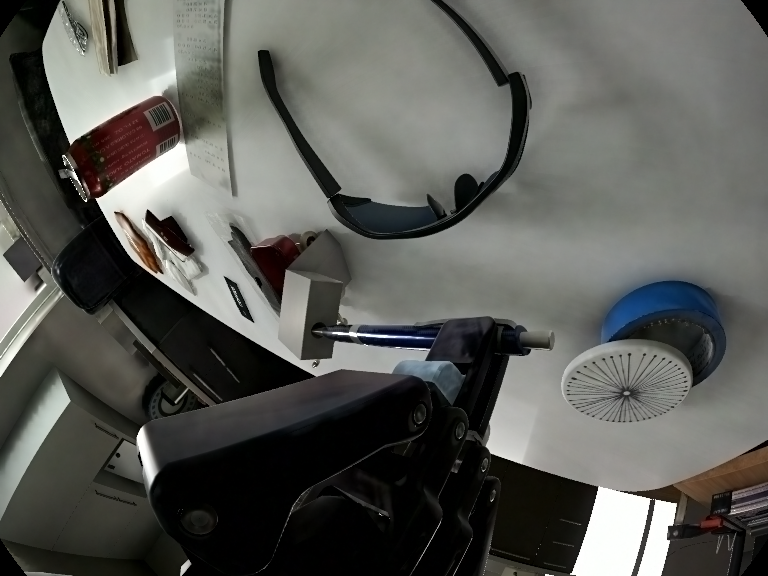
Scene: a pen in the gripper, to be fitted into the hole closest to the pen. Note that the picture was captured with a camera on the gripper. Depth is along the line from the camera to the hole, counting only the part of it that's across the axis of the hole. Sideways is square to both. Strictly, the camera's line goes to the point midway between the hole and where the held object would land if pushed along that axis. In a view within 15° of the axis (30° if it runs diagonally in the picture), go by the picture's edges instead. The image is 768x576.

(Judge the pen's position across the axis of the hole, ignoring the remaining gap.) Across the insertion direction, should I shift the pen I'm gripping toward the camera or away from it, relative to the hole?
I should shift it away from the camera.
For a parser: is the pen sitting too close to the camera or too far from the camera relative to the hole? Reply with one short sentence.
It is too close to the camera.
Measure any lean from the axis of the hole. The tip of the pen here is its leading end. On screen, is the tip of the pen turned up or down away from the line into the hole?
down
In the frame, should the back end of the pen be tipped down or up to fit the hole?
down
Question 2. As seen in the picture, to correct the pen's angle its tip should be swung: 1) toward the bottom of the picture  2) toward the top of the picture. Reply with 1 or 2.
2
